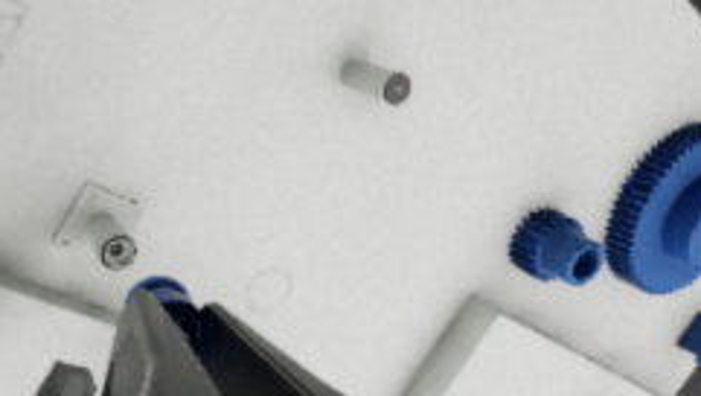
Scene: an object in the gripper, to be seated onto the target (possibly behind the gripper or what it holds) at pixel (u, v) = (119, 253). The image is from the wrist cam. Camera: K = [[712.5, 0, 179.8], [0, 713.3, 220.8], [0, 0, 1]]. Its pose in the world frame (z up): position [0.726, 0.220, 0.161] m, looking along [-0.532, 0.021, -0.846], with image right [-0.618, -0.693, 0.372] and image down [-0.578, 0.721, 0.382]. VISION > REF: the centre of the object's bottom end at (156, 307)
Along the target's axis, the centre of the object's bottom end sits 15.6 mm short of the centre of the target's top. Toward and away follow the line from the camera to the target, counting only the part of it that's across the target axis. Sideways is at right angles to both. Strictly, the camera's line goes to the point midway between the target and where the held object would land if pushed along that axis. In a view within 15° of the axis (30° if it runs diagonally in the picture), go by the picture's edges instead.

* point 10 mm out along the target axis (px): (133, 273)
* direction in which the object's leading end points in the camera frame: [-0.25, -0.22, 0.94]

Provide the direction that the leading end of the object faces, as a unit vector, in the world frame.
[-0.22, 0.04, -0.98]

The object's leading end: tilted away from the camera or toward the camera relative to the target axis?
away

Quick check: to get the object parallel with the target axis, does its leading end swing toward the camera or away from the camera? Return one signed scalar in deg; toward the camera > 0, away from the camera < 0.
13

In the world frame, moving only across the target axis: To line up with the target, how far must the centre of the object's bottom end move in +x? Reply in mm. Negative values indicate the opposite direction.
6

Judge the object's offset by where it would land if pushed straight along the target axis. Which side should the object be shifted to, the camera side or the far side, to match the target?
The camera side, 7 mm.

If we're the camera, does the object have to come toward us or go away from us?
toward us

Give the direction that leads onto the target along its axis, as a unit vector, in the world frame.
[0.00, 0.00, -1.00]
